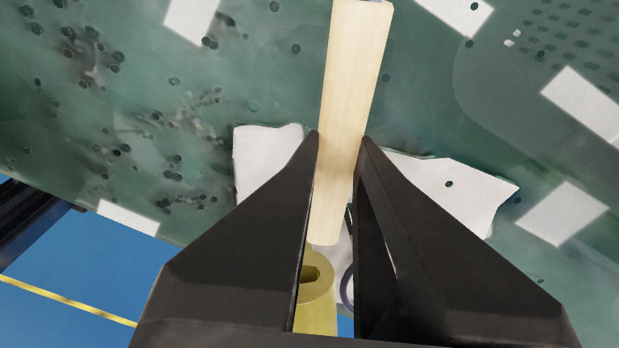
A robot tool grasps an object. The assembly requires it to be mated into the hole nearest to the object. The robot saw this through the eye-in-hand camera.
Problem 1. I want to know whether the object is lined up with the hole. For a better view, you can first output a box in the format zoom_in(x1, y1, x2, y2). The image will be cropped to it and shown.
zoom_in(230, 138, 440, 348)
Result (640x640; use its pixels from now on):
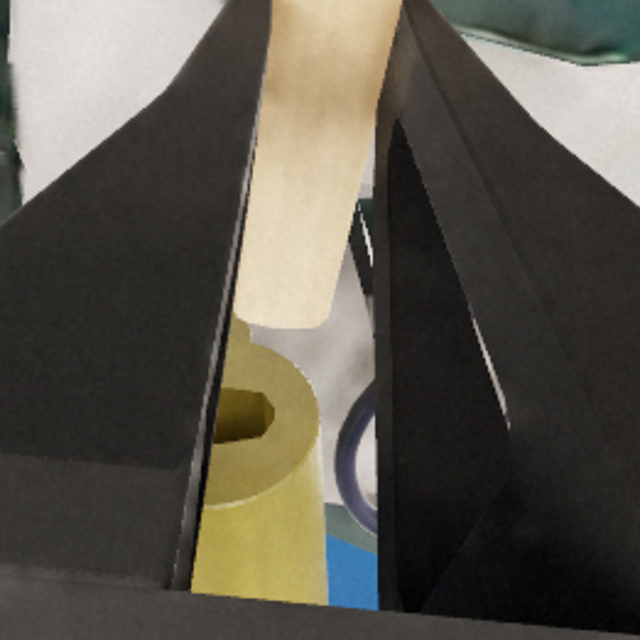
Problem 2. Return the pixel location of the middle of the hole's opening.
(213, 414)
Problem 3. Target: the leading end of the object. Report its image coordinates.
(278, 314)
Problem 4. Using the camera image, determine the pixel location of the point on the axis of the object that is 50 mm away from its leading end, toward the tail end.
(322, 70)
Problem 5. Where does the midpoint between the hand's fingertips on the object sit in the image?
(327, 25)
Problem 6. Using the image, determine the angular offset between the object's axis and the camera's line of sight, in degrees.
35 degrees
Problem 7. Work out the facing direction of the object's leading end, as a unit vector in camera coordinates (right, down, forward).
[-0.08, 0.72, 0.69]
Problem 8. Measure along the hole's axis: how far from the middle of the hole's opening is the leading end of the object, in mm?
24.1 mm
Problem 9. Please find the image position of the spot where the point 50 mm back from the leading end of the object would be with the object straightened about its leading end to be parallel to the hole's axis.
(258, 21)
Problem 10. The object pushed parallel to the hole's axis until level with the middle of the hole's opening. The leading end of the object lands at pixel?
(286, 421)
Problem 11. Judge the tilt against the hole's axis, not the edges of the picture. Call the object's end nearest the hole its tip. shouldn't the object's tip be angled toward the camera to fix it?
yes
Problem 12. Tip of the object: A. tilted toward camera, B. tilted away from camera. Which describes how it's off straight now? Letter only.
B
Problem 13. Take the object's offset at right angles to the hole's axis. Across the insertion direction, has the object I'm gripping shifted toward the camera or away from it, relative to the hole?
It has shifted toward the camera.
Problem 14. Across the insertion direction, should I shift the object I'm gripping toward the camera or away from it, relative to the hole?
I should shift it away from the camera.
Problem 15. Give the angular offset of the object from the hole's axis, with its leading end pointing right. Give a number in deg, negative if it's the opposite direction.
-8
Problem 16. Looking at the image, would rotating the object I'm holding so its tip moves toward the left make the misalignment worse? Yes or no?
Yes
